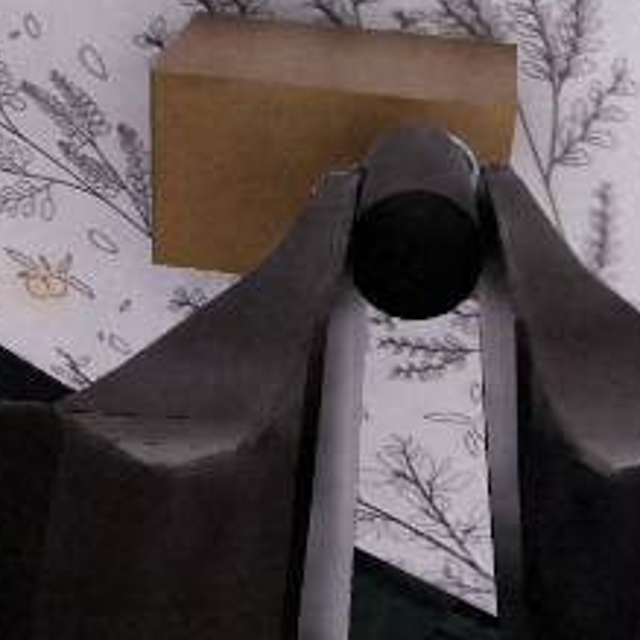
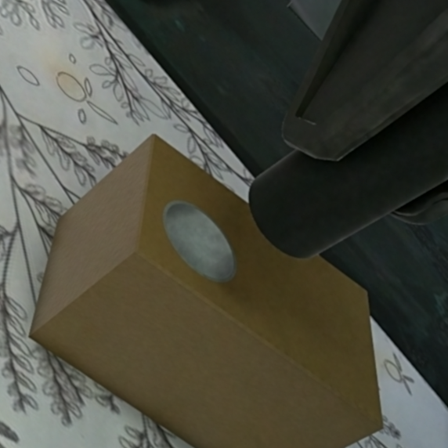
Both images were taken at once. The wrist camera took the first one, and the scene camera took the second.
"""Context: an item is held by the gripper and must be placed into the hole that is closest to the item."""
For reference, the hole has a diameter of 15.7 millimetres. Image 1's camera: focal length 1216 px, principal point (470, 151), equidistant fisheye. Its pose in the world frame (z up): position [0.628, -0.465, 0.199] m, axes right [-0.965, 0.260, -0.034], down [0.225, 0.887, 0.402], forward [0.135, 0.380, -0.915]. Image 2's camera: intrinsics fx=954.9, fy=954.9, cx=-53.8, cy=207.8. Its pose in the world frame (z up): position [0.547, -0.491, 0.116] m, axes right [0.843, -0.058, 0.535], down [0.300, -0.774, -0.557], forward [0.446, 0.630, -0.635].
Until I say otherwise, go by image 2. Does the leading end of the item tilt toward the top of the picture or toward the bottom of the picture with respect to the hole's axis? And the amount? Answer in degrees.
Up, 3 degrees
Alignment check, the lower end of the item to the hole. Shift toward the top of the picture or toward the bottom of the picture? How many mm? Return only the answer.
Up, 5.1 mm
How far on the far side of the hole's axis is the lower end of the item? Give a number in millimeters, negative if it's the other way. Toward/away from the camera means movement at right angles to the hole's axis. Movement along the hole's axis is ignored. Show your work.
Image 2: leading end at (285, 215), hole at (200, 240)
Image 1: leading end at (414, 177), hole at (424, 178)
Let g be the gap along the axis, d the offset away from image 2's camera, and s the offset downward in image 2
s ≈ 5.1 mm
In image 2 it looks 12.6 mm out along the axis: 0.87 g + 0.49 d - 0.01 s = 12.6
In image 1 it looks 0.0 mm out along the axis: 0.43 g + 0.81 d - 0.39 s = 0.0
Solving: g = 18.8 mm, d = -7.5 mm
Answer: -7.5
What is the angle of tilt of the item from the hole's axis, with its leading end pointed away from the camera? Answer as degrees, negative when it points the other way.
12
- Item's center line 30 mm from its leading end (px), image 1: (415, 241)
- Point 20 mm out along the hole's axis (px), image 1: (415, 239)
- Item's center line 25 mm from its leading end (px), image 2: (414, 133)
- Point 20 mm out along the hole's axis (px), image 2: (286, 174)
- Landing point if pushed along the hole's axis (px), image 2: (201, 277)
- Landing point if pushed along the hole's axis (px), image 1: (424, 125)
